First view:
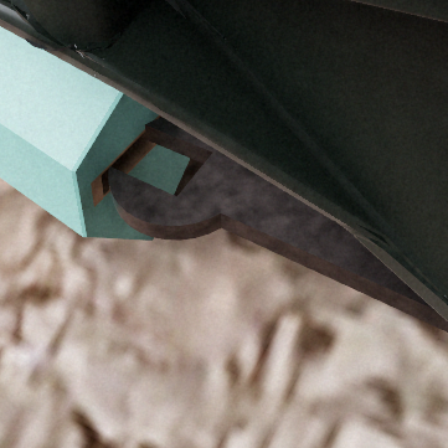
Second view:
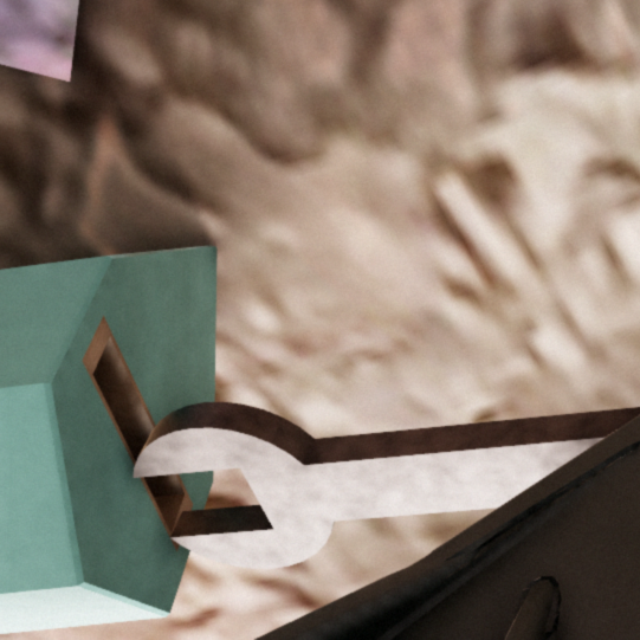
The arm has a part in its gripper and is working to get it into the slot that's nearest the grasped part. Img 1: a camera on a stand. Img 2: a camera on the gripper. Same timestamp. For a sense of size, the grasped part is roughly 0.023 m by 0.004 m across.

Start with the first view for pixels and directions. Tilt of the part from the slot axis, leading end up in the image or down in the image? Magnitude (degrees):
down, 7°

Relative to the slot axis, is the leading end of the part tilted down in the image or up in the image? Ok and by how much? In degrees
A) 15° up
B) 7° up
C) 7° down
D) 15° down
C

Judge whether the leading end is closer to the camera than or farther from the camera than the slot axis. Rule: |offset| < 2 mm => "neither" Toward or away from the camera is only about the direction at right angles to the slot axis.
closer

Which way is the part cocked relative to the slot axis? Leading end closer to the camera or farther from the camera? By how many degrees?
farther, 3°

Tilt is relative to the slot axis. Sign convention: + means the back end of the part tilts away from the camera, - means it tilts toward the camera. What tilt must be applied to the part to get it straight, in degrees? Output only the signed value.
+3
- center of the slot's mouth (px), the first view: (150, 137)
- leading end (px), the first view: (128, 152)
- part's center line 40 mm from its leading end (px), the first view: (356, 251)
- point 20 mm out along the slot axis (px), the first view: (245, 195)
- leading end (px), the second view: (158, 495)
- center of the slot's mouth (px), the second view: (141, 437)
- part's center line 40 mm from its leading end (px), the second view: (485, 465)
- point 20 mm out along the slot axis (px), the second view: (310, 418)
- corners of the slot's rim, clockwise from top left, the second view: (110, 336), (184, 493), (171, 533), (92, 374)
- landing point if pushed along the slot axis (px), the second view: (153, 495)
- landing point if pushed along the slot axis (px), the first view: (125, 150)
